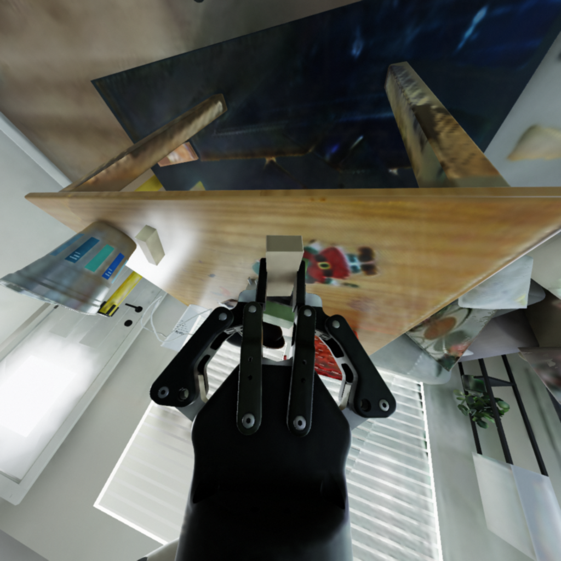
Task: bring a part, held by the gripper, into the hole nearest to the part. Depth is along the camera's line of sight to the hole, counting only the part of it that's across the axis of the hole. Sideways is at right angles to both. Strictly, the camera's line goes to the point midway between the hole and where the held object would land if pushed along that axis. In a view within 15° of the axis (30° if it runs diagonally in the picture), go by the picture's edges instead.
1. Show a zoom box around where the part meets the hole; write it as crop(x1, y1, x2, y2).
crop(220, 230, 320, 330)
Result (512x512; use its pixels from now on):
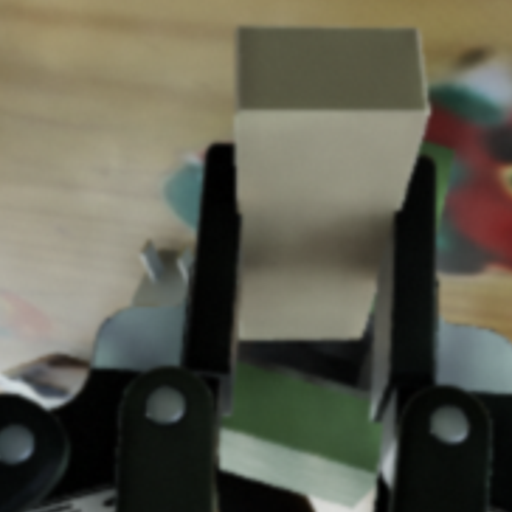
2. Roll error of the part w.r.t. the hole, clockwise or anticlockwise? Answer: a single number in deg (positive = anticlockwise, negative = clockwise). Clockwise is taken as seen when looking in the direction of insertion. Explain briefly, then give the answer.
Across its leading end, its midline runs from (239, 308) to (359, 307)
Matched to the hole, that would run from (241, 292) to (358, 323)
So it's rolled about 17° anticlockwise
Answer: 17
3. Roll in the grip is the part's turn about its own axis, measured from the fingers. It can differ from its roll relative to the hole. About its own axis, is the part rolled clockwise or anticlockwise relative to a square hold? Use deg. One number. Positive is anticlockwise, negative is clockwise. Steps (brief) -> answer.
Across its leading end, its midline runs from (239, 308) to (359, 307)
Square in the fingers, that would run from (239, 303) to (359, 312)
So it's rolled about 5° anticlockwise
Answer: 5
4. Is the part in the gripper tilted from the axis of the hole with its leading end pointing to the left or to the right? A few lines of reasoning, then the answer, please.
Leading end at (299, 307)
50 mm back along its center line: (317, 174)
If it were straight, that would be at (351, 175)
The difference has a component of 32.1 px to the left
At about 6.66 px/mm, that's 32.1 / 6.66 = 4.8 mm
Its tail end leans asin(4.8 / 50) = 6° that way, so its leading end points to the right
Answer: Right
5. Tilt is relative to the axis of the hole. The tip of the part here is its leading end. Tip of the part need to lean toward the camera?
Yes
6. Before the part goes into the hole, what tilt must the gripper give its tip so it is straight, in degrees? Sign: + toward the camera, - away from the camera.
+2°
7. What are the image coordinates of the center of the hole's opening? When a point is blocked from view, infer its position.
(319, 340)
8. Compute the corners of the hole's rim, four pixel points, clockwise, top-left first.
(270, 289), (386, 325), (370, 392), (249, 356)
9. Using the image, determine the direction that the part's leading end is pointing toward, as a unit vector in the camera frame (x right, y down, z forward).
[-0.06, 0.45, 0.89]
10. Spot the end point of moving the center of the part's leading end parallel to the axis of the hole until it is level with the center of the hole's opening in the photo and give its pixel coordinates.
(292, 326)
